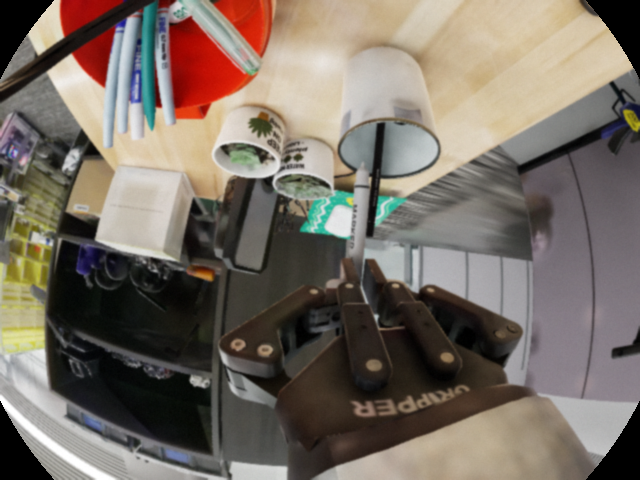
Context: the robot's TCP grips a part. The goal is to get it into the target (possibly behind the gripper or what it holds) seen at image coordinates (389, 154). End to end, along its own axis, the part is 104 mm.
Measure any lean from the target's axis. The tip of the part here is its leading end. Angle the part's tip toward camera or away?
away

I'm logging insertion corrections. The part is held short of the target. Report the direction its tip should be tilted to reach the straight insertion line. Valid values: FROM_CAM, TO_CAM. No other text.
FROM_CAM

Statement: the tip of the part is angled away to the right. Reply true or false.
true

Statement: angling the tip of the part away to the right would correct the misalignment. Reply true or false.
false

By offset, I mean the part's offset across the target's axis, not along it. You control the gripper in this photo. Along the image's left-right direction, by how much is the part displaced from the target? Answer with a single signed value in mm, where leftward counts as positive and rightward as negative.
+18.6 mm

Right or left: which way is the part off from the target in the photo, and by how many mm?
Left, 18.6 mm

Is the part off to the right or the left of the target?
It's off to the left.

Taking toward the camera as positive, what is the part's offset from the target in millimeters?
5.1 mm

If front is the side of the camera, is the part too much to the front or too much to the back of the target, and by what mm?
Too much to the front, 5.1 mm.
